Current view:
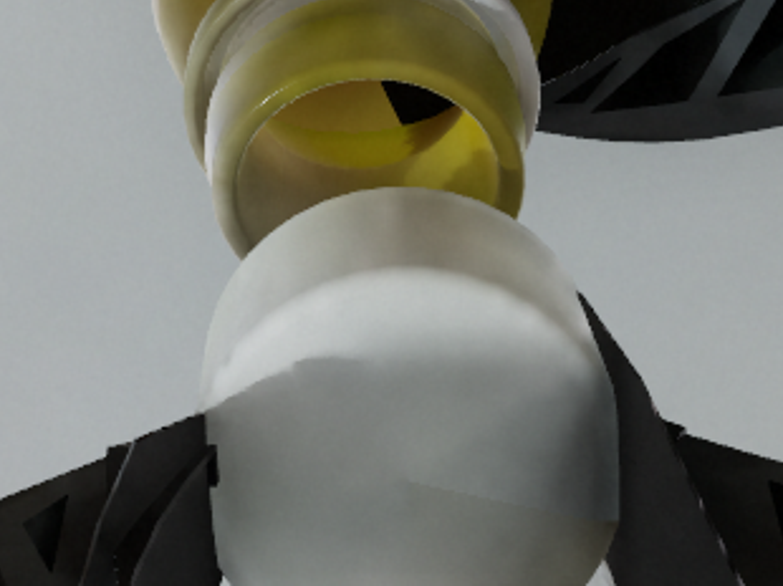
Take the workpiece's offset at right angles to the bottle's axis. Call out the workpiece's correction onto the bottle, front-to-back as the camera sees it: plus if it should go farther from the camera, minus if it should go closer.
-9.9 mm
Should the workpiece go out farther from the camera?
No
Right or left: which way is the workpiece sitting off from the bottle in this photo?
right
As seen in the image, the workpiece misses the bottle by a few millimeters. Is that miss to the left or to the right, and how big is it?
To the right, 0.6 mm
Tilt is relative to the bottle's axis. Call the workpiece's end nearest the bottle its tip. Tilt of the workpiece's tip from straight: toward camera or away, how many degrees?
Away, 16°
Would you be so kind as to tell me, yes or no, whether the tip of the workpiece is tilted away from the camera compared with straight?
Yes
